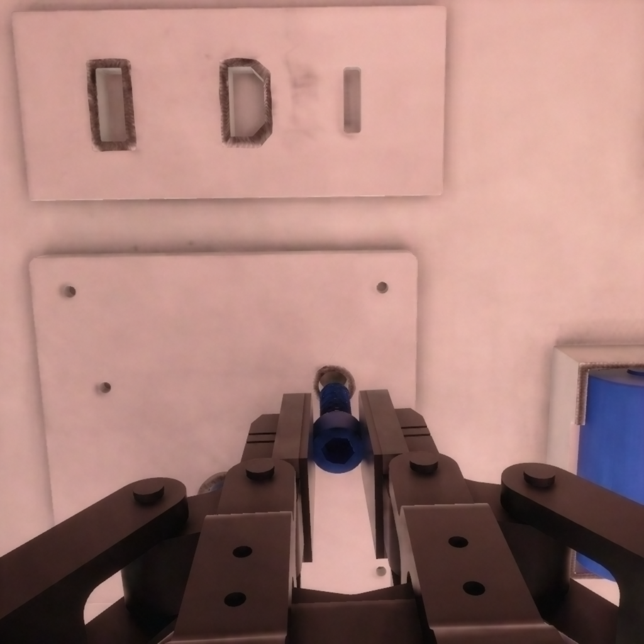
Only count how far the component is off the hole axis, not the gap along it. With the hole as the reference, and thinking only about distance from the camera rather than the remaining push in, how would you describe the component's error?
Closer to the camera than the target

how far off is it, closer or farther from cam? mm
closer, 2.0 mm

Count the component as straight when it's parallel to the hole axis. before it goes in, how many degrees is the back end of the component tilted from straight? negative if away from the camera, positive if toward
-10°
